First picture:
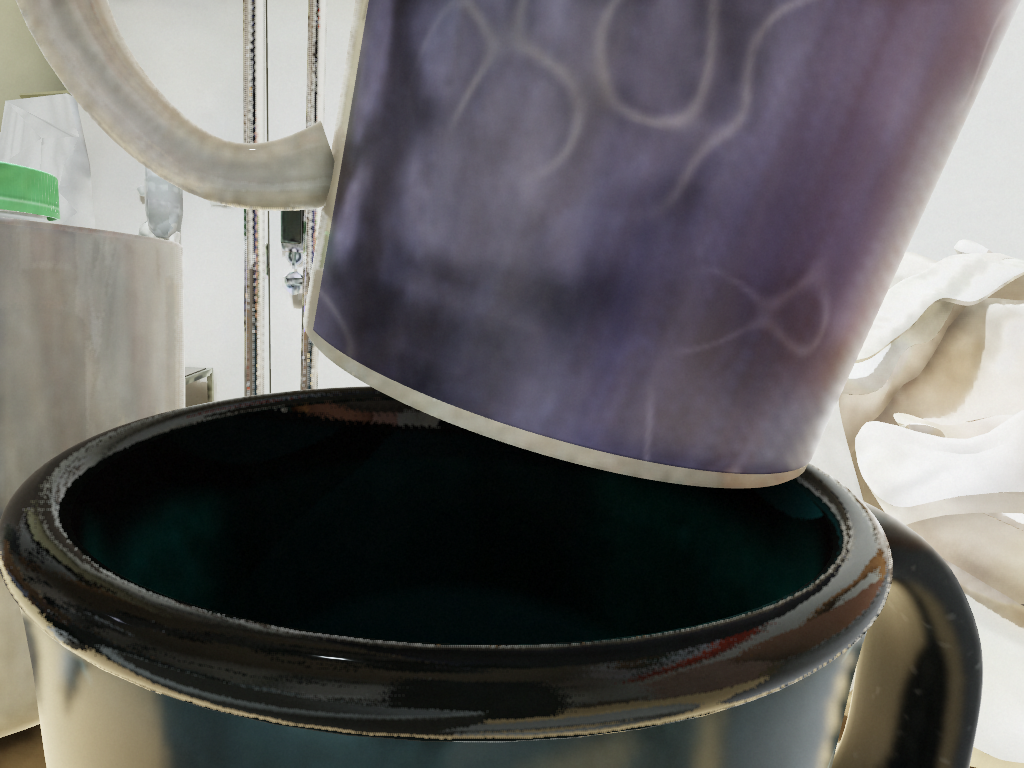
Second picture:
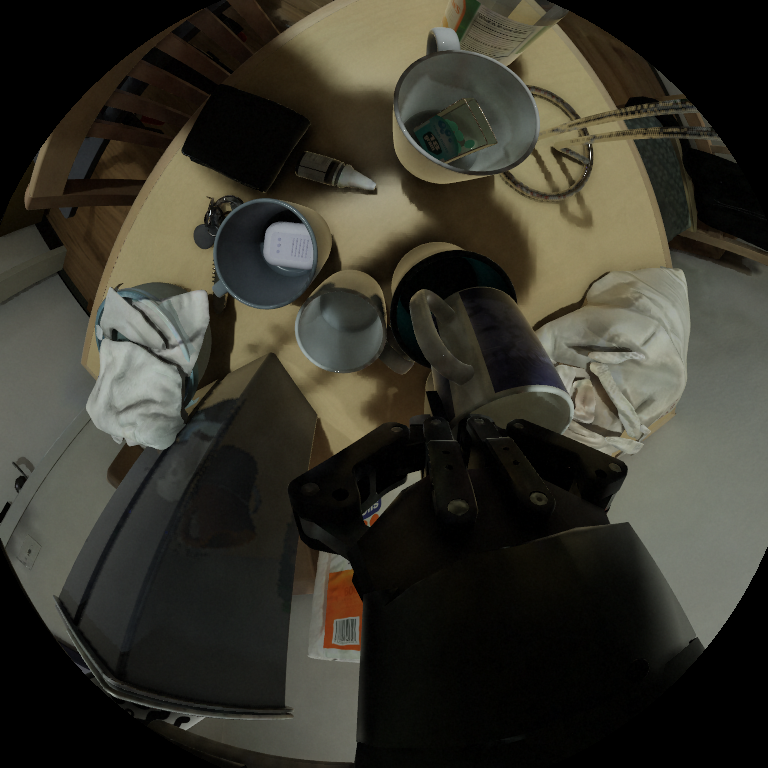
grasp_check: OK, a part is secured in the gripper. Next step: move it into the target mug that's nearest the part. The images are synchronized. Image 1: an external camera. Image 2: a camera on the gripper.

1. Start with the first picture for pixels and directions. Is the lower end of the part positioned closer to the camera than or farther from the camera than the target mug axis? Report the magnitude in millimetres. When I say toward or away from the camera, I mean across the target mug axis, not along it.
7.9 mm farther
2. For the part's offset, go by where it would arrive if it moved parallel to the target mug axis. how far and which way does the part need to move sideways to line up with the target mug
10.8 mm left
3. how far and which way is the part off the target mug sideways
10.8 mm right
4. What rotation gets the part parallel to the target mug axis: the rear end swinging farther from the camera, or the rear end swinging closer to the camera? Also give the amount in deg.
6.3 degrees farther
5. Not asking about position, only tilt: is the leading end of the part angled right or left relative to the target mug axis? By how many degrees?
11.7 degrees left
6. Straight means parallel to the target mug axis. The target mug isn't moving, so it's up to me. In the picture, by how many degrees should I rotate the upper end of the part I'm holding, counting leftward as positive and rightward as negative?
11.7°
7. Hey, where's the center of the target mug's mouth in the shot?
[476, 445]
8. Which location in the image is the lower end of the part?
[552, 370]
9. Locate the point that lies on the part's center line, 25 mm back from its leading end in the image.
[599, 209]
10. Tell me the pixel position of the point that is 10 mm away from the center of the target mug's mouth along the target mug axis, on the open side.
[480, 377]
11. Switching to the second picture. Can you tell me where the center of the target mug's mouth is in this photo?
[457, 316]
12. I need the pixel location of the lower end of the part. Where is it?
[474, 329]
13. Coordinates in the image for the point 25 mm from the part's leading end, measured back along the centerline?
[483, 351]
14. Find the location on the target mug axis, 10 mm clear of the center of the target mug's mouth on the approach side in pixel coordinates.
[460, 321]
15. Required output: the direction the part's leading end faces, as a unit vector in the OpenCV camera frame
[0.00, -0.74, 0.67]
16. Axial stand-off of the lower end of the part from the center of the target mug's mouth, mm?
10.6 mm
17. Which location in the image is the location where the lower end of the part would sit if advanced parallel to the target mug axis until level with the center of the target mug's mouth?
[471, 324]
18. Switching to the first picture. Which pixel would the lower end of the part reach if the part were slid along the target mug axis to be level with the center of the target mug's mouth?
[548, 436]
